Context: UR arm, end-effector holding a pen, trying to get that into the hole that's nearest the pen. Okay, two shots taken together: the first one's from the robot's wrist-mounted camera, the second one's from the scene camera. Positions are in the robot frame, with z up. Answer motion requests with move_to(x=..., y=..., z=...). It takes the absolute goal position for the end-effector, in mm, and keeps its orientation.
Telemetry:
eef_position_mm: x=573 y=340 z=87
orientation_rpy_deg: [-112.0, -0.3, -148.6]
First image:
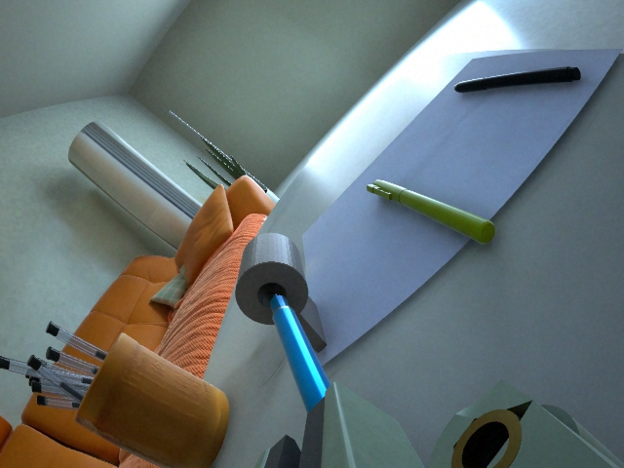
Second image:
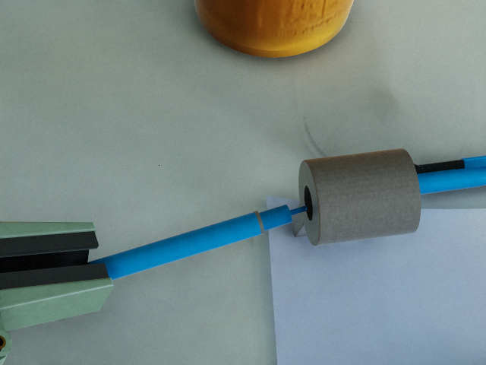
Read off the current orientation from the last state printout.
[-112.0, -0.3, -148.6]
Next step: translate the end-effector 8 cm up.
move_to(x=573, y=340, z=167)
